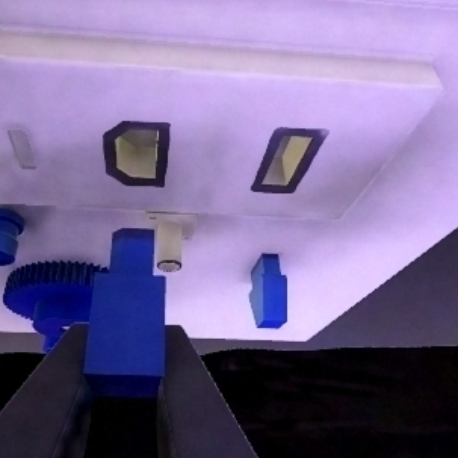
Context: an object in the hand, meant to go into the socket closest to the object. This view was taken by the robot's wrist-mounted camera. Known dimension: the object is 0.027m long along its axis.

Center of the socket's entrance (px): (136, 156)
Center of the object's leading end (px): (132, 248)
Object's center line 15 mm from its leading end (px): (128, 320)
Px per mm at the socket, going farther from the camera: 2.7
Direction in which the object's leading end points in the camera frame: [0.01, -0.85, 0.53]
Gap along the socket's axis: 26 mm
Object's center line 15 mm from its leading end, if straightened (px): (128, 320)
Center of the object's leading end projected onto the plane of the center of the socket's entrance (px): (139, 151)
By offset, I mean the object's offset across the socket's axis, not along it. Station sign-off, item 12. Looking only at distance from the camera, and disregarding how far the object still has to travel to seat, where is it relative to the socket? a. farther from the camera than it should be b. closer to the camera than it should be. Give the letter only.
b
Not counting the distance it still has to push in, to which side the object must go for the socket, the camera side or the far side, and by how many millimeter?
To the far side, 2 mm.
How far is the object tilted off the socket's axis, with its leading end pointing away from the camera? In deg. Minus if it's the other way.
0
